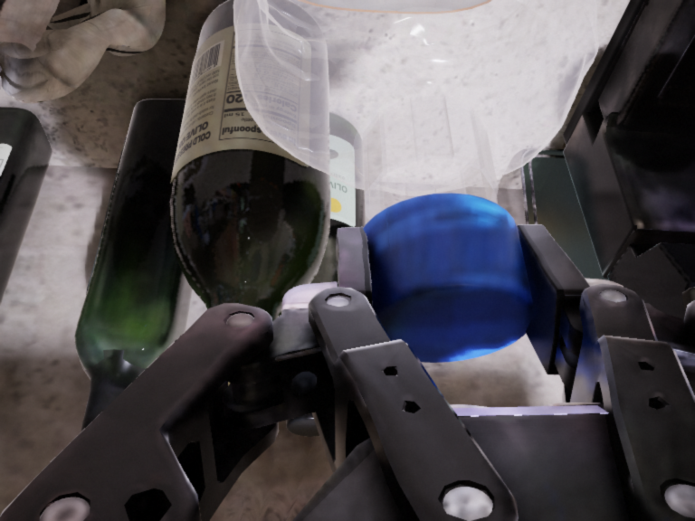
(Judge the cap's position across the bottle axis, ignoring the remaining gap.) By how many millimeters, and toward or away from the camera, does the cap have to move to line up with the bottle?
2 mm toward the camera.

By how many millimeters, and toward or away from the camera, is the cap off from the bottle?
2 mm away from the camera.

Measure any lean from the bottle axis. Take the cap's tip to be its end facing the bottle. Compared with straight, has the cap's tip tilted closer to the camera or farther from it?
Closer to the camera.

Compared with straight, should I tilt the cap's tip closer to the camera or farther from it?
Farther from the camera.
